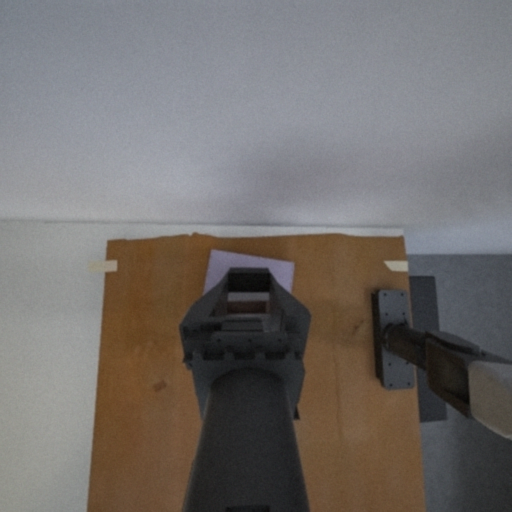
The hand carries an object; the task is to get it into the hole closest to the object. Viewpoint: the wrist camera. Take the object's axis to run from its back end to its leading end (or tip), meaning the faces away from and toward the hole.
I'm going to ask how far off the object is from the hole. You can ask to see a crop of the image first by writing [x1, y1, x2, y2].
[180, 250, 280, 350]
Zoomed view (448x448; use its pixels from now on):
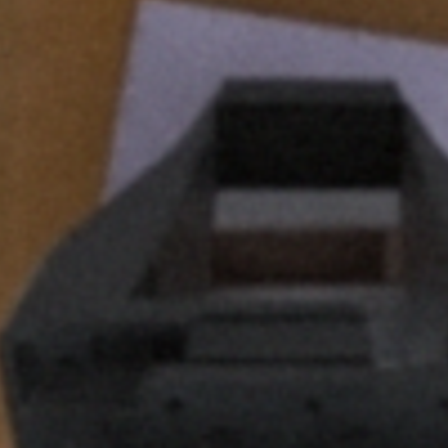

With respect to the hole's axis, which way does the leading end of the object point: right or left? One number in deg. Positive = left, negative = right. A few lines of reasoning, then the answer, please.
Leading end at [309, 174]
20 mm back along its center line: [310, 109]
If it were straight, that would be at [310, 110]
The difference has a component of 0.5 px left
At about 3.69 px/mm, that's 0.5 / 3.69 = 0.1 mm
Its back end leans asin(0.1 / 20) = 0° that way
Final answer: 0

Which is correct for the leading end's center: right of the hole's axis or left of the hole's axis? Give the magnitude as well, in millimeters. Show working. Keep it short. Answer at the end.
Leading end at [309, 174], hole at [300, 255]
Gap along the axis ≈ 22.9 mm
Pushed straight in, it lands at [307, 242]
Its miss has a component of 6.4 px right
Scale that way ≈ 3.47 px/mm
Offset = 6.4 / 3.47 = 1.8 mm
Final answer: Right, 1.8 mm

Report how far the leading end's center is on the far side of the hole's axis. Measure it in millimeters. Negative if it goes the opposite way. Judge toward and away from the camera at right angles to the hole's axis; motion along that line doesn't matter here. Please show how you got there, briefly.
Leading end at [309, 174], hole at [300, 255]
Gap along the axis ≈ 22.9 mm
Pushed straight in, it lands at [307, 242]
Its miss has a component of 12.6 px farther from the camera
Scale that way ≈ 2.24 px/mm
Offset = 12.6 / 2.24 = 5.6 mm
Final answer: 5.6

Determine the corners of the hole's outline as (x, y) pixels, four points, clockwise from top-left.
[210, 232], [386, 229], [398, 280], [201, 284]

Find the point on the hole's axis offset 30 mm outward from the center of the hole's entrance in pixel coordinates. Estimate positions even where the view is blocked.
[302, 163]

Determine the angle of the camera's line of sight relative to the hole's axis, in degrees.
52 degrees

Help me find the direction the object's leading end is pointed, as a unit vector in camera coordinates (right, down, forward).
[-0.03, 0.95, 0.30]
